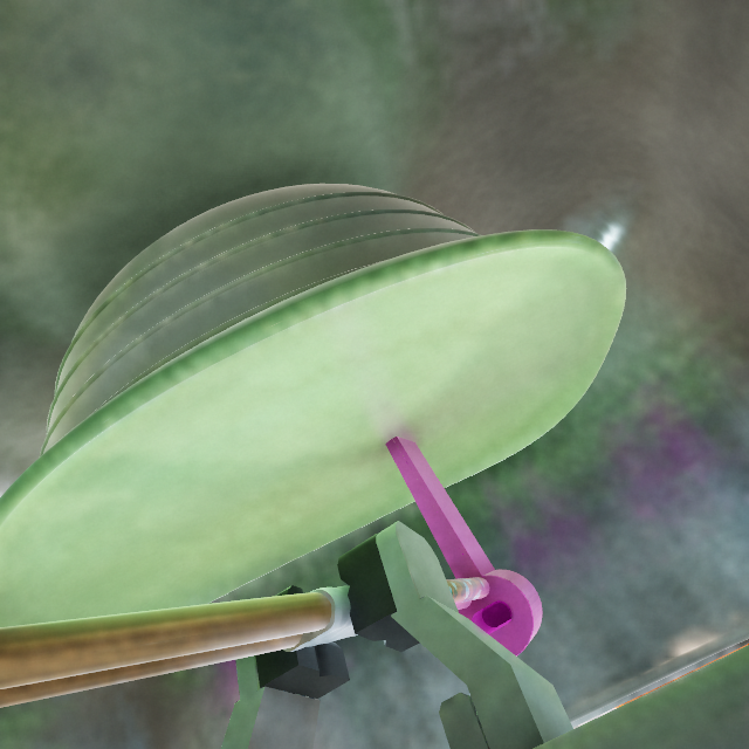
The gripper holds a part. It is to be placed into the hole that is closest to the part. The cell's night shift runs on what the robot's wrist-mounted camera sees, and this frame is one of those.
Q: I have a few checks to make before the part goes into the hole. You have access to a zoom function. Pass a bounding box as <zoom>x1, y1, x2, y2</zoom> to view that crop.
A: <zoom>410, 520, 570, 680</zoom>
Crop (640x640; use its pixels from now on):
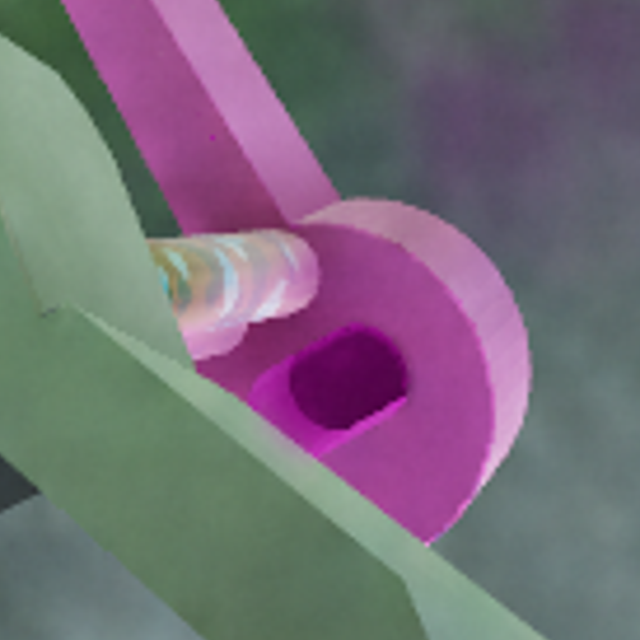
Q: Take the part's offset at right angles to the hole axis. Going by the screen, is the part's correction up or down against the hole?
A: The correction is down on the screen.
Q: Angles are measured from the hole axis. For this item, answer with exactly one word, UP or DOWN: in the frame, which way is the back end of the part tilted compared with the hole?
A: UP
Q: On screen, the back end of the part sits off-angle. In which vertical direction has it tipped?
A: Up
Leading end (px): [250, 291]
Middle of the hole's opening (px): [327, 393]
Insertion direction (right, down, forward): [0.37, 0.20, 0.91]
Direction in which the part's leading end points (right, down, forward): [0.40, 0.27, 0.87]
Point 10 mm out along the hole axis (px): [303, 412]
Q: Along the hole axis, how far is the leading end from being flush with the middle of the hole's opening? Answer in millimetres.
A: Unclear from nearly end-on: probably 0 to 19 mm. A side view would help.
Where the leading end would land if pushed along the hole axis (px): [253, 289]
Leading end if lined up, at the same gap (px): [324, 395]
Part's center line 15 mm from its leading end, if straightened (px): [208, 313]
